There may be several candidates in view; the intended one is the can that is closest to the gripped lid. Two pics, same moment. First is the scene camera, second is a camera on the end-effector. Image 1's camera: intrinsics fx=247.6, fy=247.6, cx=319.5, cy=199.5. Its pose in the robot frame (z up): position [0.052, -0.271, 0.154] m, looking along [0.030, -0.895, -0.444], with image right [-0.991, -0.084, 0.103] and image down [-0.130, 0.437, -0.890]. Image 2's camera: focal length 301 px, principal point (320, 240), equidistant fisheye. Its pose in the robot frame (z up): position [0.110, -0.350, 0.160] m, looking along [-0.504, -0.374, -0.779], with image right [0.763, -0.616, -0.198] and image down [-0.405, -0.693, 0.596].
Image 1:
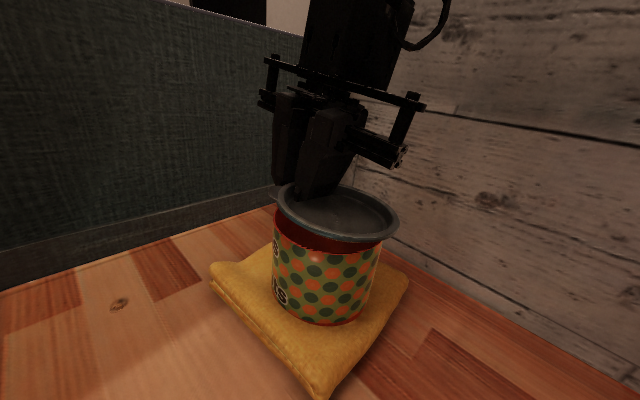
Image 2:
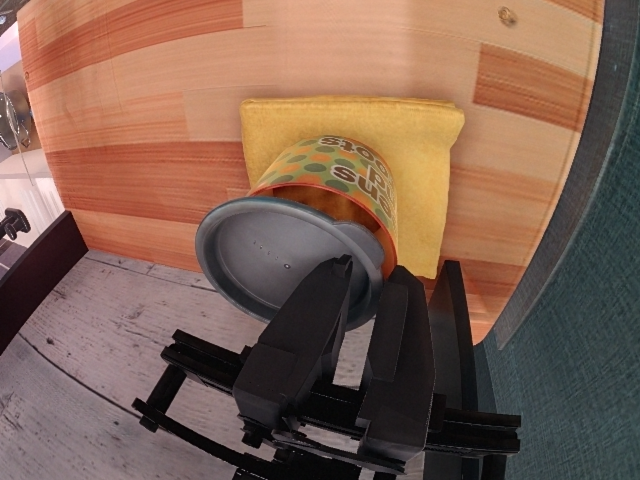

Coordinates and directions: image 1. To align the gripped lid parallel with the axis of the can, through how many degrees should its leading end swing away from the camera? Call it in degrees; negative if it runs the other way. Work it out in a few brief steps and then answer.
If it were straight, the gripped lid would be seen about 61° from end-on
It's seen about 64° from end-on
Its rear end leans 64 - 61 = 3° further from the camera, so its leading end points nearer to the camera
Answer: +3
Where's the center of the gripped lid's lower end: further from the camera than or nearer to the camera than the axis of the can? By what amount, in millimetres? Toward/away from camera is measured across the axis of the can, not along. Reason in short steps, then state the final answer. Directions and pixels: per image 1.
Image 1: leading end at (335, 214), can at (329, 218)
Image 2: leading end at (288, 268), can at (307, 263)
Let g be the gap along the axis, d the offset away from image 1's camera, and s the offset to the right in image 1
s ≈ 3.2 mm
In image 1 it looks 2.6 mm out along the axis: 0.86 g + 0.5 d - 0.01 s = 2.6
In image 2 it looks -5.4 mm across the axis (right is positive): 0.8 d - 0.61 s = -5.4
Solving: g = 5.6 mm, d = -4.3 mm
Answer: 4.3 mm nearer
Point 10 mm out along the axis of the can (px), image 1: (331, 203)
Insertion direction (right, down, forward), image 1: [-0.10, 0.89, 0.44]
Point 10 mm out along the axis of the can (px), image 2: (300, 282)
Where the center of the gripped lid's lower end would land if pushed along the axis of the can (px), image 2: (293, 257)
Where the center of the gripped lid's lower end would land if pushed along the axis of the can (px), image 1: (334, 223)
